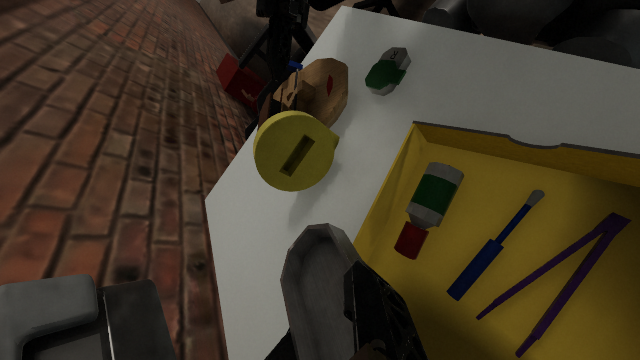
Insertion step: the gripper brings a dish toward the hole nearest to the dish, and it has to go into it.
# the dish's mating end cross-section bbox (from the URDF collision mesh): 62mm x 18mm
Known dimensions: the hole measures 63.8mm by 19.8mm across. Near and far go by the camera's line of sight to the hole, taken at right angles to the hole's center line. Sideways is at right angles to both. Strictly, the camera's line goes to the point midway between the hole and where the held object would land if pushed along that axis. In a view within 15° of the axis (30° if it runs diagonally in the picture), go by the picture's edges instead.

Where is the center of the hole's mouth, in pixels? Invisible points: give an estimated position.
(297, 156)

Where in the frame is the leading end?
(305, 240)

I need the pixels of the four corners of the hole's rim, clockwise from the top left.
(304, 134), (315, 141), (290, 177), (278, 171)

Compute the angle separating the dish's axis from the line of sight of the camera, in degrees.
46°

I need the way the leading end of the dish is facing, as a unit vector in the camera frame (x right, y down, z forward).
[-0.32, -0.46, 0.83]

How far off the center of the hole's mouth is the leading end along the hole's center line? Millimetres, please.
Can't tell exactly from this far: probably 138 to 170 mm. A closer look would settle it.

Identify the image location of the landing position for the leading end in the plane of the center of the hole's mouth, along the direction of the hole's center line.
(276, 169)

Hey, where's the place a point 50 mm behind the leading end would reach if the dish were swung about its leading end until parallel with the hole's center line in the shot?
(327, 292)

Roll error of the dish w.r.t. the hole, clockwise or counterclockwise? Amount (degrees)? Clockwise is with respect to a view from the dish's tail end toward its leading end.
Clockwise, 2°

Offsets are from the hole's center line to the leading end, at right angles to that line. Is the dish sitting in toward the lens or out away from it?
out

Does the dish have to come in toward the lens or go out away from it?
in
